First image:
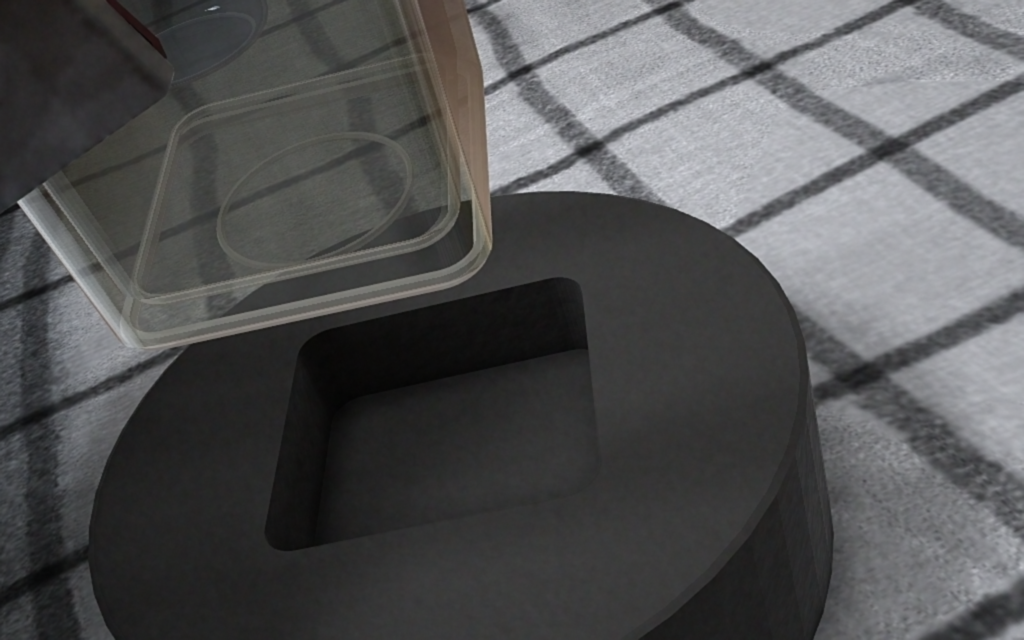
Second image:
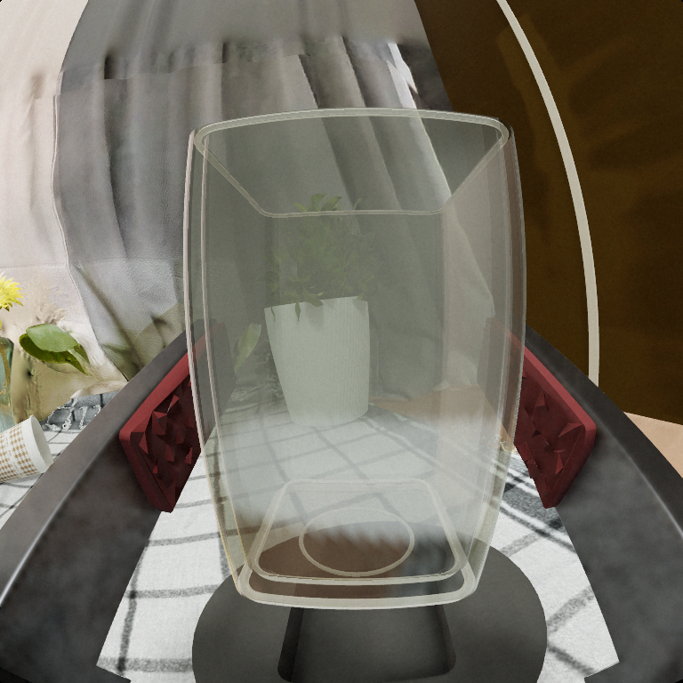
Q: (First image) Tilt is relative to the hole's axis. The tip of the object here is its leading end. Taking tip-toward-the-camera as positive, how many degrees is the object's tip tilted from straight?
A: -5.8 degrees
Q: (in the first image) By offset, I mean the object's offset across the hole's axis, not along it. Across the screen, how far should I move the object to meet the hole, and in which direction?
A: 4.2 mm to the right
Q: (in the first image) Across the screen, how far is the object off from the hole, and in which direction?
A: 4.2 mm to the left
